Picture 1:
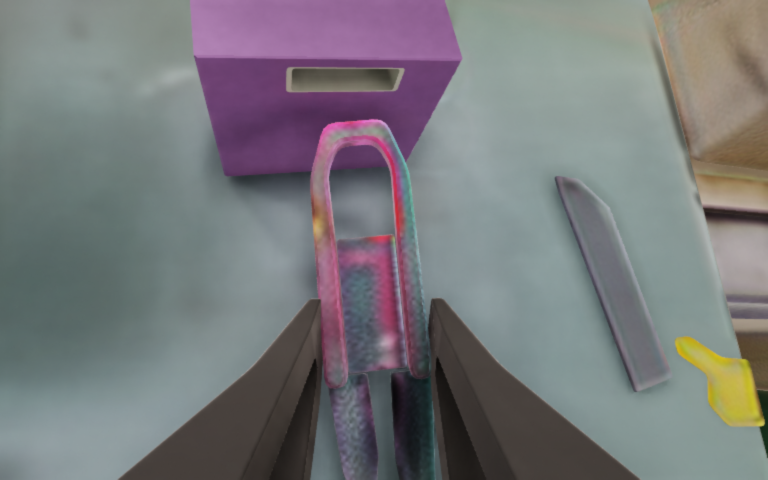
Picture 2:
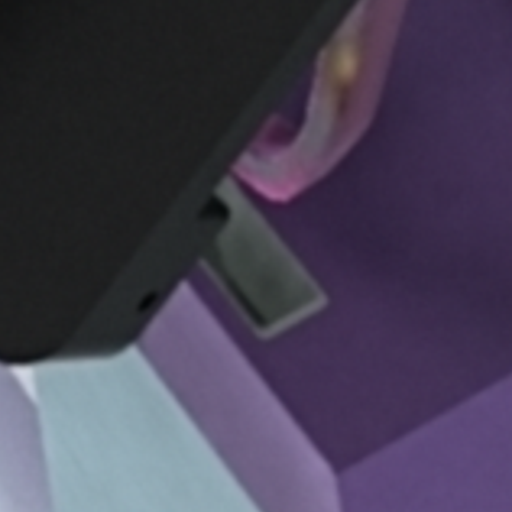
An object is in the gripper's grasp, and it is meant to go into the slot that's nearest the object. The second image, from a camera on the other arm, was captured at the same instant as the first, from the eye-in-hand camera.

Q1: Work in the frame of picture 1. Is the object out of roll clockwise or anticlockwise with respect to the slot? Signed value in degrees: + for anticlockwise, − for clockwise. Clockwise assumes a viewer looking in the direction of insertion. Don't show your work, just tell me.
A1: 13
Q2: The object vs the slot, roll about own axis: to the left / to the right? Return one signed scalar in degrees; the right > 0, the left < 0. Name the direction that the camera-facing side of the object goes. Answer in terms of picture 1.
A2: -13
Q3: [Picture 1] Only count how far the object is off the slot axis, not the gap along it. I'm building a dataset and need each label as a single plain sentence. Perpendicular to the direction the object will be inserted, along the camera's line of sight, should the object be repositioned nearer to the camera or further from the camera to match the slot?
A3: It should be repositioned nearer to the camera.
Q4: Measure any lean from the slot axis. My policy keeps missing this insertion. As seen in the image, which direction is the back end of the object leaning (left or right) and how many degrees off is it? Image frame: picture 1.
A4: Left, 6 degrees
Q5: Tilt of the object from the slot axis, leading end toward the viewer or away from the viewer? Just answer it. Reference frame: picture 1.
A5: Toward
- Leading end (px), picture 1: [354, 124]
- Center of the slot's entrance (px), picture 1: [345, 80]
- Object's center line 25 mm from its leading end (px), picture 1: [363, 217]
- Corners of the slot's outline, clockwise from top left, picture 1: [292, 68], [400, 69], [392, 90], [291, 91]
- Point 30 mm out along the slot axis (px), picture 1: [366, 183]
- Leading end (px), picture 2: [251, 156]
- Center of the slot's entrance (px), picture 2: [228, 235]
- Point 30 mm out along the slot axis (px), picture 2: [198, 82]
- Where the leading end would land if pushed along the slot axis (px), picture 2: [260, 205]
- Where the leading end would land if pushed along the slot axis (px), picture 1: [348, 93]
